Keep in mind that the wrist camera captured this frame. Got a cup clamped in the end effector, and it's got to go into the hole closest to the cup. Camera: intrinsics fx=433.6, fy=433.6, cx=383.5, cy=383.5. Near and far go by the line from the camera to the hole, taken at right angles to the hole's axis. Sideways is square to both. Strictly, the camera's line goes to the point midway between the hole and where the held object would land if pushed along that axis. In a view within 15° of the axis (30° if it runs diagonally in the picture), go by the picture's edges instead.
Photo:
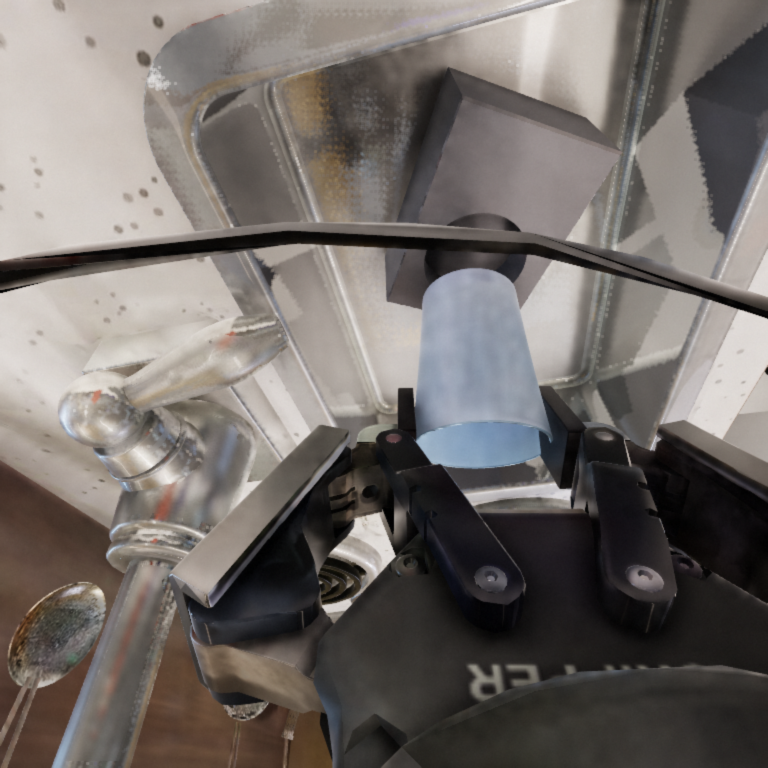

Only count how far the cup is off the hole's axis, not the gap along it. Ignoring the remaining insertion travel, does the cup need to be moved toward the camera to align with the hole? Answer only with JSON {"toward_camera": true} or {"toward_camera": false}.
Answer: {"toward_camera": true}
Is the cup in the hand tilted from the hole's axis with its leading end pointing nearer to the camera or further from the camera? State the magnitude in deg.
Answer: 13° nearer
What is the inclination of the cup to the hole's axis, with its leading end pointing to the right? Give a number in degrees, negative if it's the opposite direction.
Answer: 8
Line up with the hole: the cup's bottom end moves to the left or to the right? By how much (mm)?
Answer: 6.5 mm right
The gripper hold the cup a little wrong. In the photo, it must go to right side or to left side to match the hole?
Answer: Right side
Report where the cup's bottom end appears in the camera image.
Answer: [468, 298]
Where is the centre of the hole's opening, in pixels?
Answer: [474, 261]
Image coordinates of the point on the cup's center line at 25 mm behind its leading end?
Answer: [472, 348]
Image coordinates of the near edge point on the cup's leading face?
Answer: [457, 268]
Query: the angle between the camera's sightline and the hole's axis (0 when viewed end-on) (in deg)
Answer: 34
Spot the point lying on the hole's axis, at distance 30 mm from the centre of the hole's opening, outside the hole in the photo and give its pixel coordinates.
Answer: [487, 305]
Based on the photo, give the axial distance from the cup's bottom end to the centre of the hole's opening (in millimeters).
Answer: 11.2
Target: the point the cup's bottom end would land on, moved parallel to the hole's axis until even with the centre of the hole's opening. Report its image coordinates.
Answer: [464, 283]
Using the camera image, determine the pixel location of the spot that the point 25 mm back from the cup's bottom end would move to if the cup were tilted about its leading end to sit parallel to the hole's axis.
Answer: [478, 337]
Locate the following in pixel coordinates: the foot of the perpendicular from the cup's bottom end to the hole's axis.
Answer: [479, 276]
